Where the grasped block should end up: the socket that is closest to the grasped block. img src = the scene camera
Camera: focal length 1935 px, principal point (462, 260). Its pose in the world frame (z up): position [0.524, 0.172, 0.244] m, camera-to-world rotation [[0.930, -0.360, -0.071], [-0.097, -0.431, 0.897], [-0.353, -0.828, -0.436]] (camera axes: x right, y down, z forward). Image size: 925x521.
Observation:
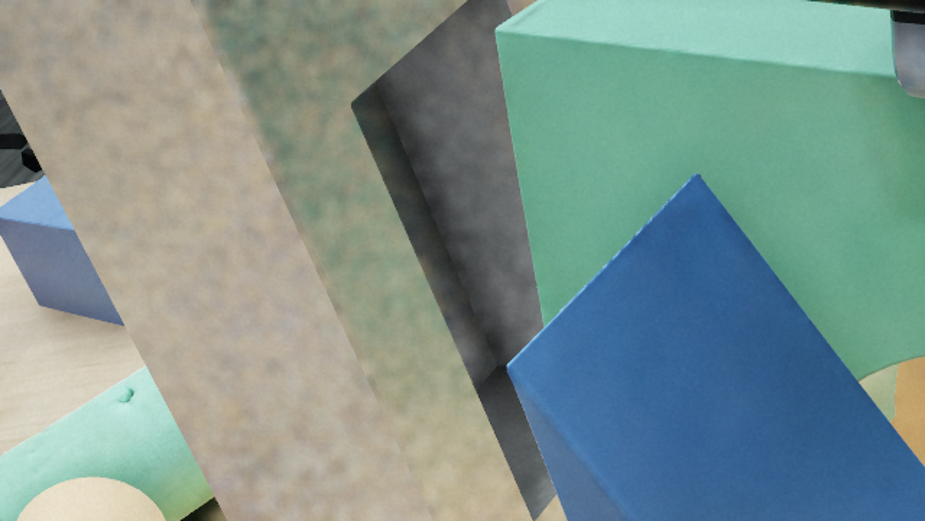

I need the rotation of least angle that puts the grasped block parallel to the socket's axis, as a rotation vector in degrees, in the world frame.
[-6, -7, 2]
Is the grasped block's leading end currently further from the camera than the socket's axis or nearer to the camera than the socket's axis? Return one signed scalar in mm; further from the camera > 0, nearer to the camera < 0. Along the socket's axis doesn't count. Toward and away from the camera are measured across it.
-6
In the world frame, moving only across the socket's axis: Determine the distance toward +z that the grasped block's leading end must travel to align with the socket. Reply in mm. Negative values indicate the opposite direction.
-8
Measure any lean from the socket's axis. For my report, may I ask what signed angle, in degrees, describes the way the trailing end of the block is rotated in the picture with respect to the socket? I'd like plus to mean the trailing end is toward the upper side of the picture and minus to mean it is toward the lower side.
-9°
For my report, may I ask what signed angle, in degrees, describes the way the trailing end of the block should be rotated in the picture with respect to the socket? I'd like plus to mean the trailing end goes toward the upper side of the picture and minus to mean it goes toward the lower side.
+9°
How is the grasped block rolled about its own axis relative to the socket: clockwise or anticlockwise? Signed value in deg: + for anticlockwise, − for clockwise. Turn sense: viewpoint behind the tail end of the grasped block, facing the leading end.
-7
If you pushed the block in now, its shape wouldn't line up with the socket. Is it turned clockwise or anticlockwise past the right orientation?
It's turned clockwise past it.
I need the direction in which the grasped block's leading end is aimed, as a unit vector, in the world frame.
[-0.71, 0.69, 0.16]
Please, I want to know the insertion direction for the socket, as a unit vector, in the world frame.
[-0.75, 0.67, 0.00]
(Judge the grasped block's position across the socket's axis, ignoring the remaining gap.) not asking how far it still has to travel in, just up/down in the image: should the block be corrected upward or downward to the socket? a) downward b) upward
a
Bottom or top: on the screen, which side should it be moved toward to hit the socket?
bottom
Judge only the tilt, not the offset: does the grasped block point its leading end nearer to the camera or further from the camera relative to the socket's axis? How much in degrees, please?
Nearer, 3 deg
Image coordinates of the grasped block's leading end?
(600, 214)
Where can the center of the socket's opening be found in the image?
(515, 253)
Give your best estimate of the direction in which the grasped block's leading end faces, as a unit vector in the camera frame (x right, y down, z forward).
[-0.78, -0.17, 0.60]
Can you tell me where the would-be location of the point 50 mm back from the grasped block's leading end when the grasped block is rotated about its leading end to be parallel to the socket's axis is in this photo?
(904, 215)
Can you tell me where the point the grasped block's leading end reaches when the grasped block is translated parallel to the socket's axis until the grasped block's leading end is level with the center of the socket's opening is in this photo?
(492, 214)
